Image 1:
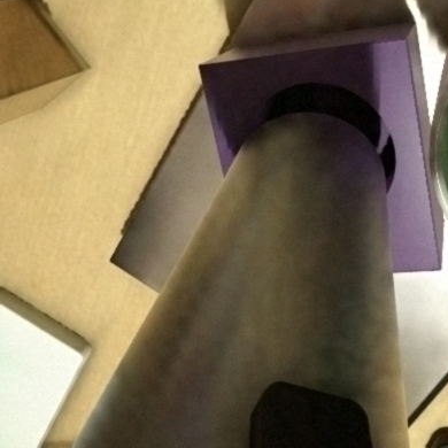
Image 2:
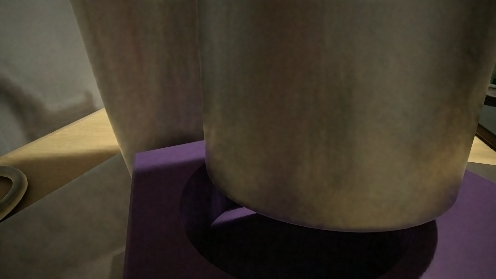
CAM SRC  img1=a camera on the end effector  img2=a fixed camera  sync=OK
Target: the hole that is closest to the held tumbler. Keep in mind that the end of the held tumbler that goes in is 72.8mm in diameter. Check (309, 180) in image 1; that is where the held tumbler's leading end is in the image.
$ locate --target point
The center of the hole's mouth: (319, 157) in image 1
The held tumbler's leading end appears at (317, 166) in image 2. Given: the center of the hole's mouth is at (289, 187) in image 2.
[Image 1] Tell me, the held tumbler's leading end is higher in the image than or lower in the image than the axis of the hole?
lower

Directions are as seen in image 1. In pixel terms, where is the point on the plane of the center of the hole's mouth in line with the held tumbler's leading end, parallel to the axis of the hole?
(314, 173)

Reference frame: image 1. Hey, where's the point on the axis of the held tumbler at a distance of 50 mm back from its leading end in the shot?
(296, 242)

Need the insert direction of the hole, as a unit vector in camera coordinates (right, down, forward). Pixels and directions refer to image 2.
[0.05, 0.89, 0.44]

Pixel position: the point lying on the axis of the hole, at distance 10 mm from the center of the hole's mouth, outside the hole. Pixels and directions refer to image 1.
(314, 165)

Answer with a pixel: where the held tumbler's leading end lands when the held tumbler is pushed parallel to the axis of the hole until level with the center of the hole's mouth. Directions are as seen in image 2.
(315, 188)

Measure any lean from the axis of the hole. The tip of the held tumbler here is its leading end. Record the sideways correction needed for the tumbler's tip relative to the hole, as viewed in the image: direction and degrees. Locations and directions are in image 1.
Right, 9°

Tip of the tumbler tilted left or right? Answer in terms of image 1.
Left

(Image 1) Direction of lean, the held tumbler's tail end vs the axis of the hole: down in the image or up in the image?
down

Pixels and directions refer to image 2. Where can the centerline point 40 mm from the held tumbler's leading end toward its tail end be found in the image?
(328, 36)
